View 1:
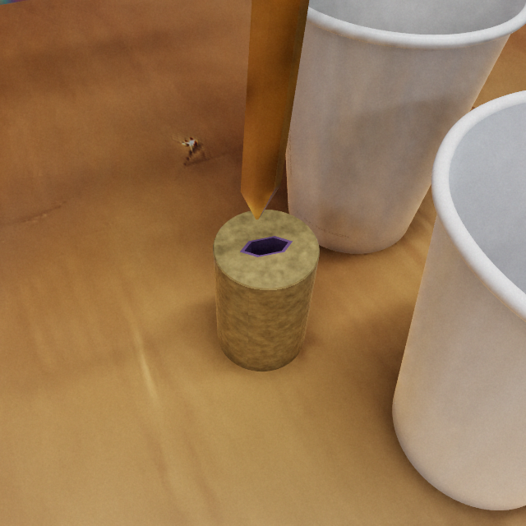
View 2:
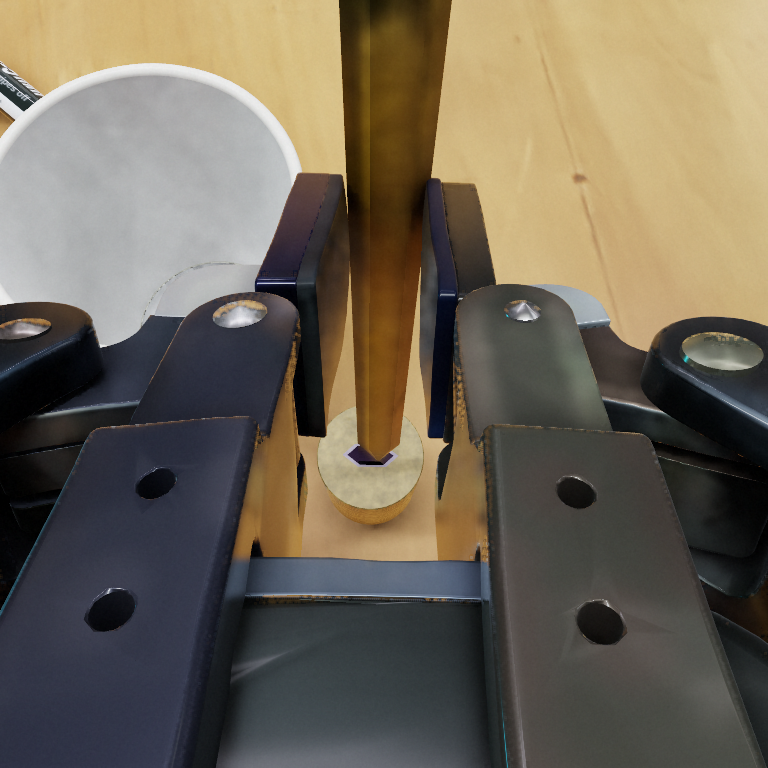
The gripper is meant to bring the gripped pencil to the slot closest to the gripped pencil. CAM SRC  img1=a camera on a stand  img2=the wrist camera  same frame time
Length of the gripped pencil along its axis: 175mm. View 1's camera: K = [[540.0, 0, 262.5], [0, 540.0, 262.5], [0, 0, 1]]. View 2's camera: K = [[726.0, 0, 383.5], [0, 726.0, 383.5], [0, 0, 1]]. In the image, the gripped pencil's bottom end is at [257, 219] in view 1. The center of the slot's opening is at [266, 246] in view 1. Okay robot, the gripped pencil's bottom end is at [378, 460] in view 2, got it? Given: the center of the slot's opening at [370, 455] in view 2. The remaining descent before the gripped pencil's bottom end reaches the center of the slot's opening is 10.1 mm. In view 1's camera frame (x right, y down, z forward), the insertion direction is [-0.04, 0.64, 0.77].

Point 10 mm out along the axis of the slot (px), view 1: [267, 225]
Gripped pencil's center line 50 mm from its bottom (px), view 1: [270, 93]
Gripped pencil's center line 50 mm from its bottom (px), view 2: [380, 397]
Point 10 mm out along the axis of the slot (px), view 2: [370, 449]
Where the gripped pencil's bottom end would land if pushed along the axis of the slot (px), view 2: [377, 465]
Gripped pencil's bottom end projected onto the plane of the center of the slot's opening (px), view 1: [256, 240]
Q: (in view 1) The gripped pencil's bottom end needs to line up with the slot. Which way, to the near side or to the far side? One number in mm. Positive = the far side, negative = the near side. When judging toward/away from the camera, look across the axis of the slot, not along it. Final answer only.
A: -2
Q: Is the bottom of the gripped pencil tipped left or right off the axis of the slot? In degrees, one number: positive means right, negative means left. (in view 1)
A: -2
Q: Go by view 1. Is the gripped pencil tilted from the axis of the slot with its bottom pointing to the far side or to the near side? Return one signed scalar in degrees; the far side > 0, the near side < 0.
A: 8
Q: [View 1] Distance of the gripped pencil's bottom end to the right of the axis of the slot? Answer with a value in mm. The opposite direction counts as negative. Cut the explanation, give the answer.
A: -3
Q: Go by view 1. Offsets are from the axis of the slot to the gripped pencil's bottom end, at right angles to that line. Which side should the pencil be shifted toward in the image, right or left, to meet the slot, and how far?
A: Right, 3 mm
